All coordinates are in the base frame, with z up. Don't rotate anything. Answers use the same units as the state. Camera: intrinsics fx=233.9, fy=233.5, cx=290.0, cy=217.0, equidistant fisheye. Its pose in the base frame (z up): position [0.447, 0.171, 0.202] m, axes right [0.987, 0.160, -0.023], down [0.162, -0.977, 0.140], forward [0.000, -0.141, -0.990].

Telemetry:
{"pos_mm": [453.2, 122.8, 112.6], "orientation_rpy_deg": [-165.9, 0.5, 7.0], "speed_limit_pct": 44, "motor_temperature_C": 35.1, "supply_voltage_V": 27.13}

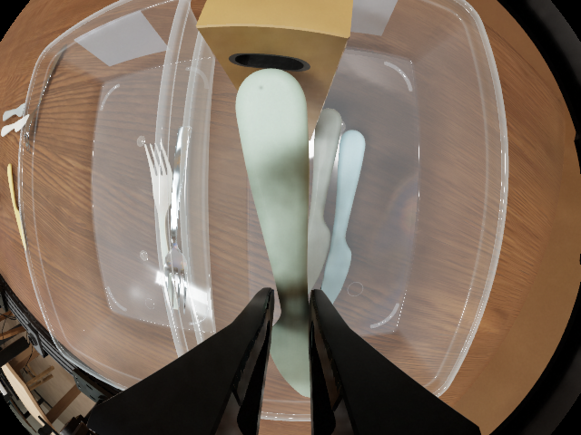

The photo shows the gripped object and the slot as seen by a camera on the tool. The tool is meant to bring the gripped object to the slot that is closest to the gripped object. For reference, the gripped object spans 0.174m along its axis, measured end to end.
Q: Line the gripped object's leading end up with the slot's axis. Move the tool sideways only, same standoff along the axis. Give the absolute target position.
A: [453.1, 122.8, 110.5]
